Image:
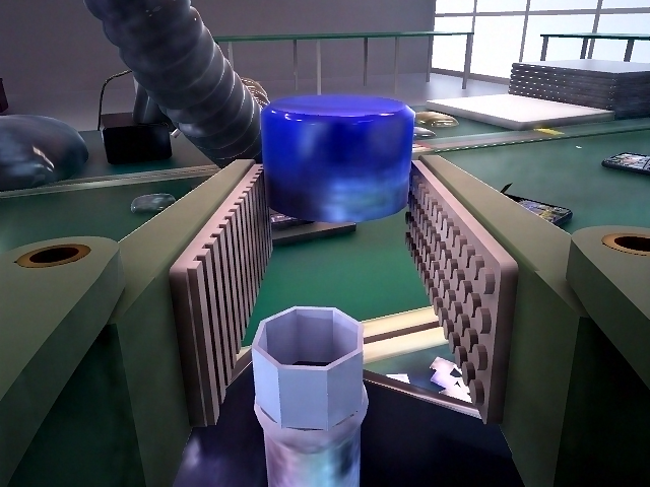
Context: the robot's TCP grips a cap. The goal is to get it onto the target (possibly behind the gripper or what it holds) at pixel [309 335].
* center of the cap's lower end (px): (336, 196)
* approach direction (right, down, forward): [0.01, 0.91, 0.41]
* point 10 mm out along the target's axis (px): (308, 300)
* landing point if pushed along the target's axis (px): (336, 314)
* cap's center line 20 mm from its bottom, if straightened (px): (335, 111)
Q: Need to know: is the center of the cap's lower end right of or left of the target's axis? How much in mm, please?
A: right, 7 mm
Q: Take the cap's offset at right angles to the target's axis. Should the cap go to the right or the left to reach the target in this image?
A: The left
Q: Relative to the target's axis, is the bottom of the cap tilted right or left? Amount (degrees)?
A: left, 1°
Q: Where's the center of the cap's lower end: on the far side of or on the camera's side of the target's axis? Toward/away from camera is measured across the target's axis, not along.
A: far side
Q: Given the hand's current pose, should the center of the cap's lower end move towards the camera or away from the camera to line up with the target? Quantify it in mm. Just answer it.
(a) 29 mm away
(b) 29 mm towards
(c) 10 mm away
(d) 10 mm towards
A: d
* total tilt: 1°
